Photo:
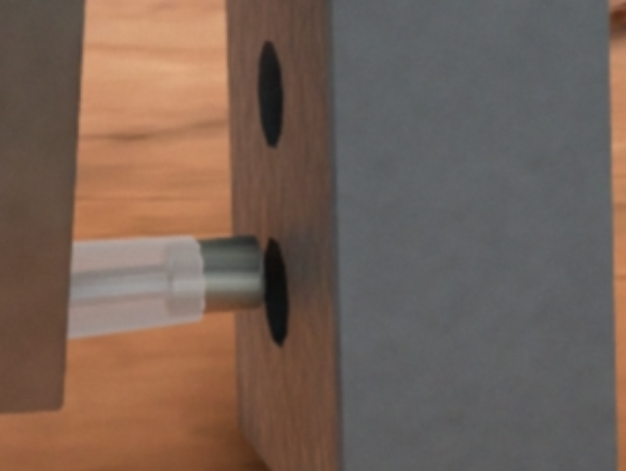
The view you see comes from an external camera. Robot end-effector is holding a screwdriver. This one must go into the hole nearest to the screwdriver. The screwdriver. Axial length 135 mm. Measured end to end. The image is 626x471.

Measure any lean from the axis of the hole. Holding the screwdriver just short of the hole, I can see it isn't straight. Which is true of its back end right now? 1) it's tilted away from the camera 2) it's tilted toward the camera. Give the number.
1
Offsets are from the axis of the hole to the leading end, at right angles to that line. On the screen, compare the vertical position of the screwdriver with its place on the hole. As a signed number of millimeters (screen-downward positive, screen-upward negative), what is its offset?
-3 mm
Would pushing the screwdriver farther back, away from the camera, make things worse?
No
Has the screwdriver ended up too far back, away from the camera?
No
